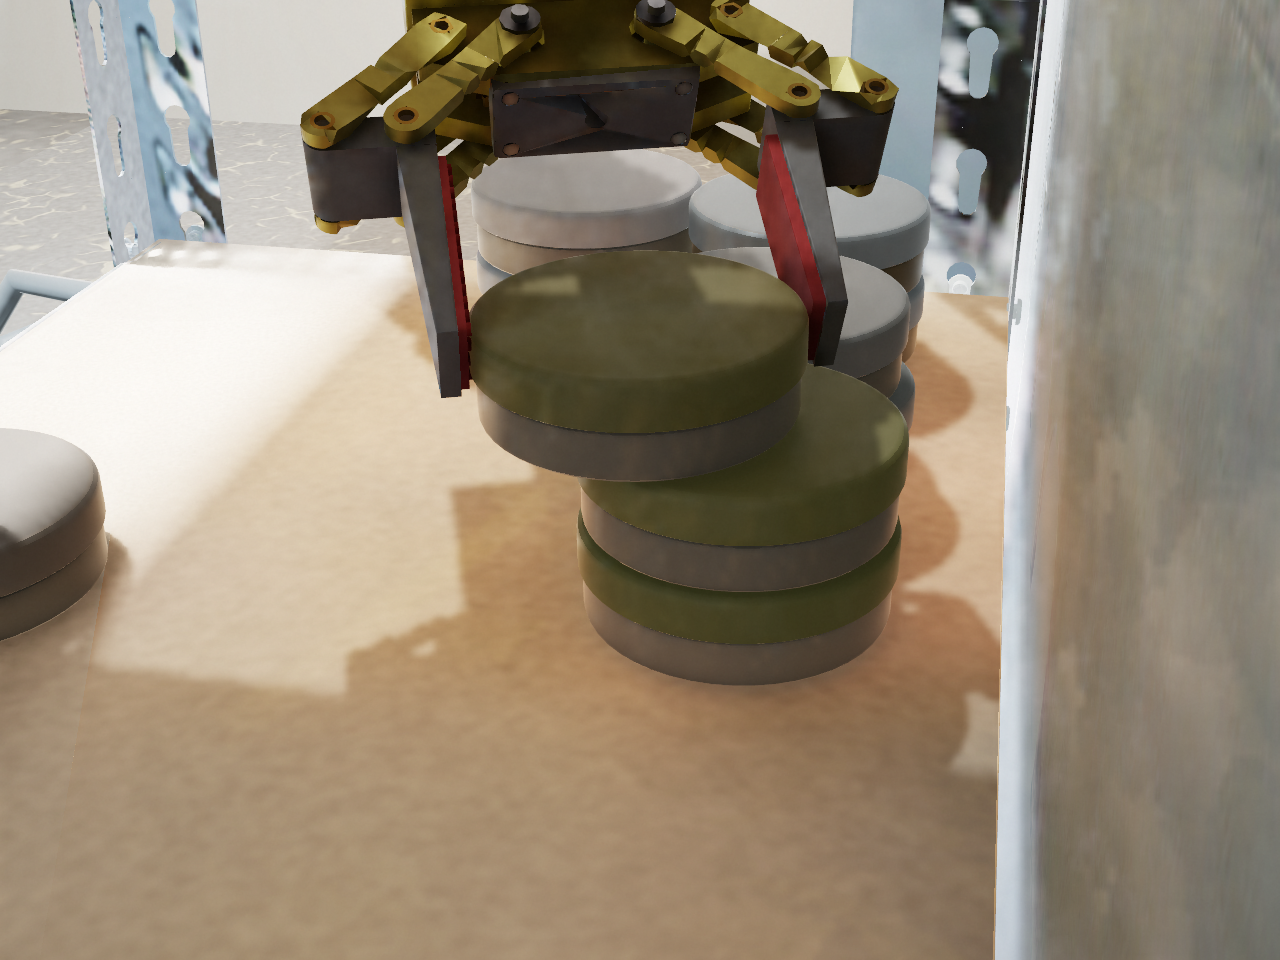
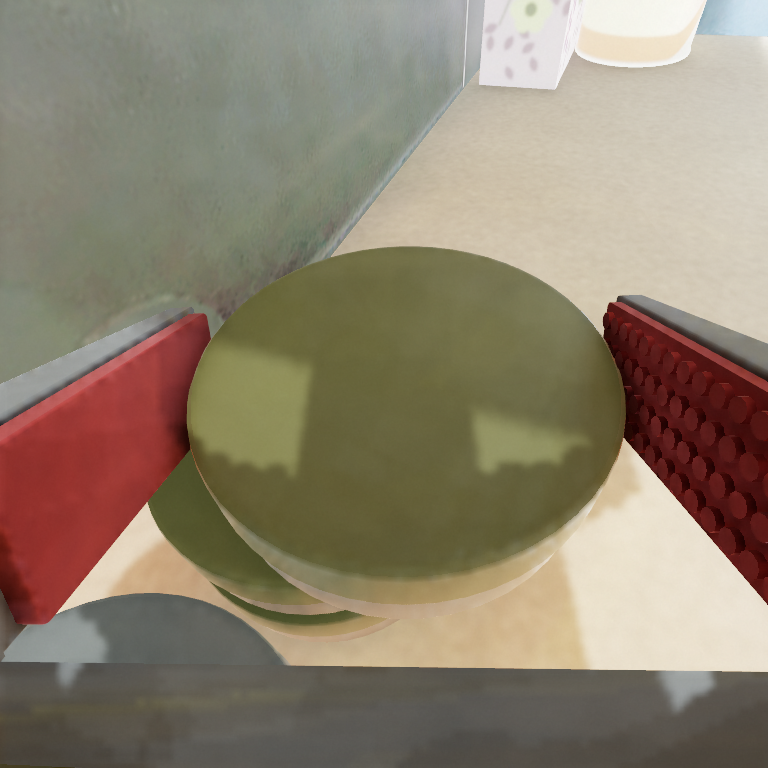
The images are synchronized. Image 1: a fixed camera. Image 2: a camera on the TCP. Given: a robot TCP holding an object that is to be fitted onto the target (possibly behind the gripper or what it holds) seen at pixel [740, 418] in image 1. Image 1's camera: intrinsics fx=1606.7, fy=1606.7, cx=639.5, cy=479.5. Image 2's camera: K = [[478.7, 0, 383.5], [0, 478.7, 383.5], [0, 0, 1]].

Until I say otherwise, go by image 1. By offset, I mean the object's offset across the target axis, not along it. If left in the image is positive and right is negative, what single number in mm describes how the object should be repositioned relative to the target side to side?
-24 mm

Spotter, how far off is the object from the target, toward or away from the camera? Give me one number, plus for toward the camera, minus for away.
-3 mm

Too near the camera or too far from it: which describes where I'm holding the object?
Too far from it.
